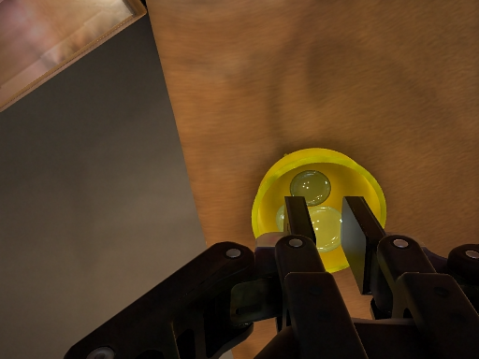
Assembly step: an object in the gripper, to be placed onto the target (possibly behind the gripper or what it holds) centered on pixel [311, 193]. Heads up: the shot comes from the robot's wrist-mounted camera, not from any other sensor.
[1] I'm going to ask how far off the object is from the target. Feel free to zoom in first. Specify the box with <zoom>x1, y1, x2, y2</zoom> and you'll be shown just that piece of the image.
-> <zoom>270, 130, 400, 260</zoom>
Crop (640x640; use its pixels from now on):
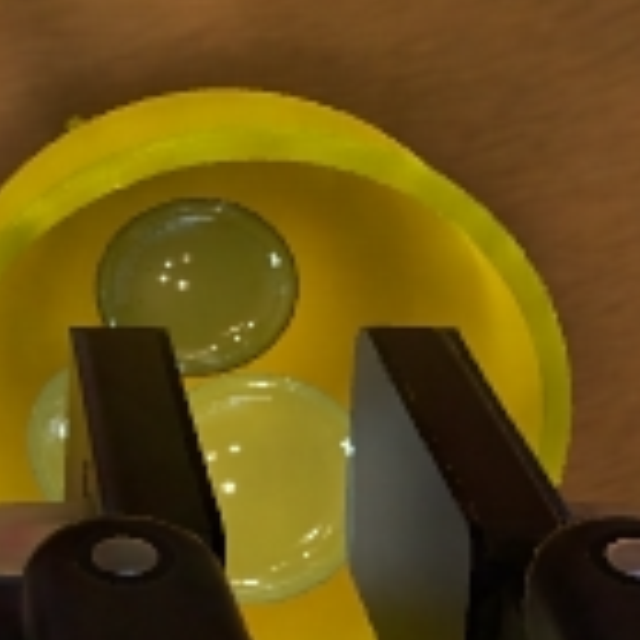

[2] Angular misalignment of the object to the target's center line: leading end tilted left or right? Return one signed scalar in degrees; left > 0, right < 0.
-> 2.3

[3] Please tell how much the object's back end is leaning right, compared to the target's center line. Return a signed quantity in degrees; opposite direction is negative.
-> 2.3

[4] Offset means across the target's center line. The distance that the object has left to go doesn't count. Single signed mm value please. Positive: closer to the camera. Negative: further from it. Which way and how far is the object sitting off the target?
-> 2

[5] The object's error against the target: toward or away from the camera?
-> Toward

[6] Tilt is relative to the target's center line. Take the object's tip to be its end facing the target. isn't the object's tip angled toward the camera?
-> no

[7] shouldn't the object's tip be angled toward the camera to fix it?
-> yes
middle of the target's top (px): [203, 314]
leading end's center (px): [245, 477]
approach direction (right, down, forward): [0.02, -0.40, 0.92]
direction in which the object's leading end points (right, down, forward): [0.01, -0.31, 0.95]
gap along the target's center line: 35 mm
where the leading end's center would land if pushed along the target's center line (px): [192, 298]
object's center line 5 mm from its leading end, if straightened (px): [254, 507]
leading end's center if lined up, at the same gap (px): [258, 495]
